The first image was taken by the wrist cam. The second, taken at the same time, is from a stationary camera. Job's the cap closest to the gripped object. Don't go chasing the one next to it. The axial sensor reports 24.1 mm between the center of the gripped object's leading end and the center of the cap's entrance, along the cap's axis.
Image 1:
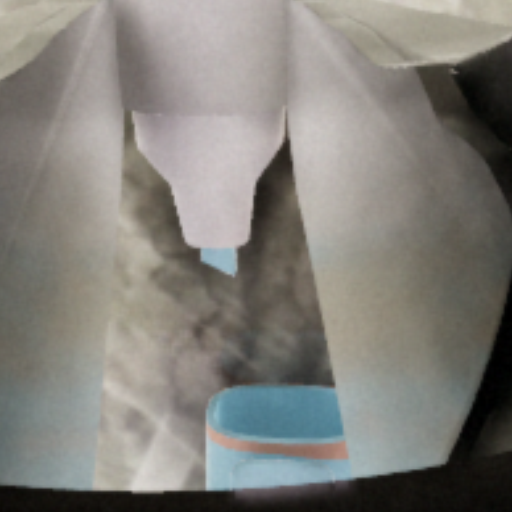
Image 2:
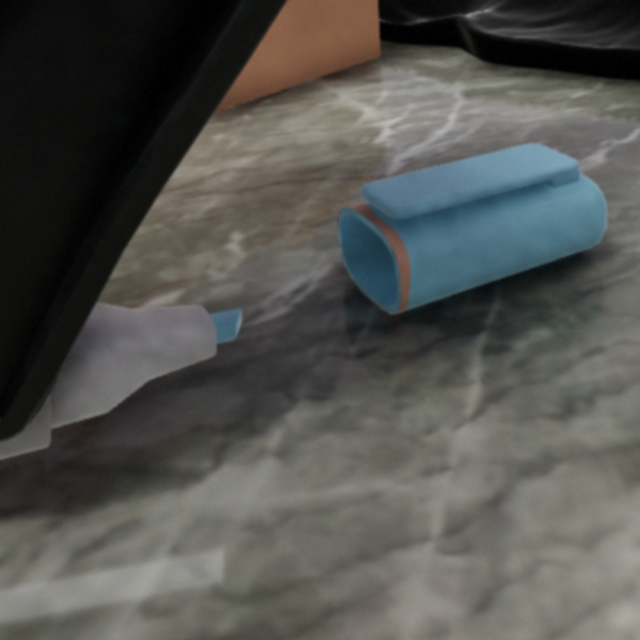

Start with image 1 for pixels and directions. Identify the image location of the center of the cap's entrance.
(288, 412)
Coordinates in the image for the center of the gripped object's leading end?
(226, 272)
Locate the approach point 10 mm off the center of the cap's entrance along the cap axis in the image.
(290, 356)
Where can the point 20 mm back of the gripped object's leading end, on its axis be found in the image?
(218, 145)
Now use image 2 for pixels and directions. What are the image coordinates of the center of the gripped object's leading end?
(245, 319)
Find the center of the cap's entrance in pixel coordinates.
(367, 259)
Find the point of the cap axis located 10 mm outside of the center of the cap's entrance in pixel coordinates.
(311, 275)
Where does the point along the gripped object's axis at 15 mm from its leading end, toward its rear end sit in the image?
(138, 341)
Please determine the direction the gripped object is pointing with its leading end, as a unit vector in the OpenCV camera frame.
[0.82, -0.08, 0.57]
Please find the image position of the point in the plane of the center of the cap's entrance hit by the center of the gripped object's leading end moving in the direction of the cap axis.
(392, 273)
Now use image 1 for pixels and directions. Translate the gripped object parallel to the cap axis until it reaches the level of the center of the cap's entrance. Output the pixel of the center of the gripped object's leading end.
(224, 414)
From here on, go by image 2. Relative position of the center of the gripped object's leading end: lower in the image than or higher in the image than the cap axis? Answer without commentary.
Lower
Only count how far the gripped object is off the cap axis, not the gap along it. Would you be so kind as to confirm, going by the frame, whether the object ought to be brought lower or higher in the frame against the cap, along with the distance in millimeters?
Higher, 3 mm
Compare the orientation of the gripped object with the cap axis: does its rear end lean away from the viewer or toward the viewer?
Toward
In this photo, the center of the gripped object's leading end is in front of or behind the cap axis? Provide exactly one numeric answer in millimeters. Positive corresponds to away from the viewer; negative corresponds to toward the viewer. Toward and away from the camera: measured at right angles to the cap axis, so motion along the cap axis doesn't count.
-8
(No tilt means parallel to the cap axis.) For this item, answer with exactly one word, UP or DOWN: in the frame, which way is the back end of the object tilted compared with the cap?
UP
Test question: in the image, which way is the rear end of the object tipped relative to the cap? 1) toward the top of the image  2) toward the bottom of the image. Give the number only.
1
